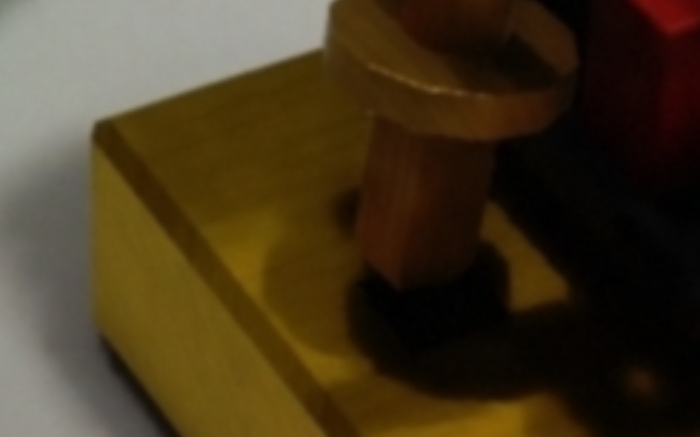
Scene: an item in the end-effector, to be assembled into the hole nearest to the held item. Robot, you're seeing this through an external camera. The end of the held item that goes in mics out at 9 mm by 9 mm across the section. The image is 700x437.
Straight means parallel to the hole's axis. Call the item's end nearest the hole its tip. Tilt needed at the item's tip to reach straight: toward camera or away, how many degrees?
Away, 11°
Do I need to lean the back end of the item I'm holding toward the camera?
Yes.
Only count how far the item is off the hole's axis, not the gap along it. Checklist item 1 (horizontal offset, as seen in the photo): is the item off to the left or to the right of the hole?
Left
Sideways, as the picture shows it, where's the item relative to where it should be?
Too far left
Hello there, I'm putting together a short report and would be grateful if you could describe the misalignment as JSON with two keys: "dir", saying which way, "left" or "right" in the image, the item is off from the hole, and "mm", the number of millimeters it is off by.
{"dir": "left", "mm": 2.6}
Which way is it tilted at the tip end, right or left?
left
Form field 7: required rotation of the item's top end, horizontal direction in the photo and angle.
Left, 6°
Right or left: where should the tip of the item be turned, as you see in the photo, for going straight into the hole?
right
